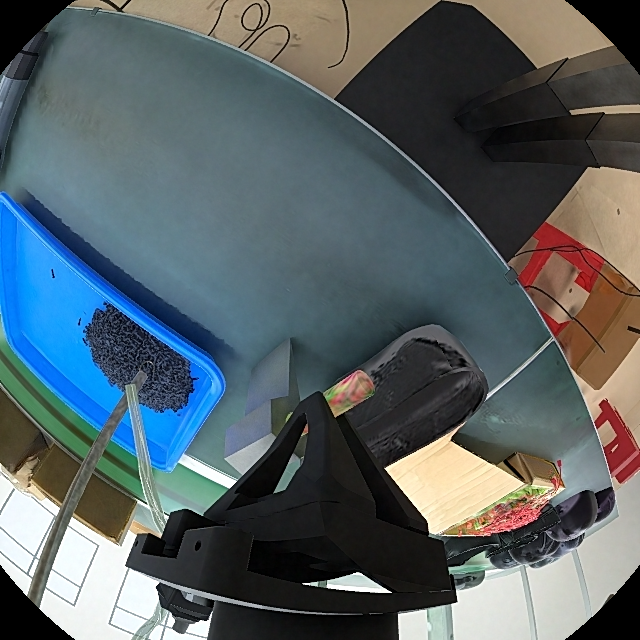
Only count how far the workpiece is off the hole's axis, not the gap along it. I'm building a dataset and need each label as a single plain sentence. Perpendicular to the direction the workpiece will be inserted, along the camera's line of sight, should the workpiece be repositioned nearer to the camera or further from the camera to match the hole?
It should be repositioned further from the camera.
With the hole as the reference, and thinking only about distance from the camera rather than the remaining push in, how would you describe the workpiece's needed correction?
Further from the camera
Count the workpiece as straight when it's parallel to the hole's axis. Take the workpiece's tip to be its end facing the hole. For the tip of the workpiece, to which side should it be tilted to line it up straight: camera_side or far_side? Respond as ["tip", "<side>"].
["tip", "far_side"]
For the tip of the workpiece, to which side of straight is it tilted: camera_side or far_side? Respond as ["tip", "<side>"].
["tip", "camera_side"]
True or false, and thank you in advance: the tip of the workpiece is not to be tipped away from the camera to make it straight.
False
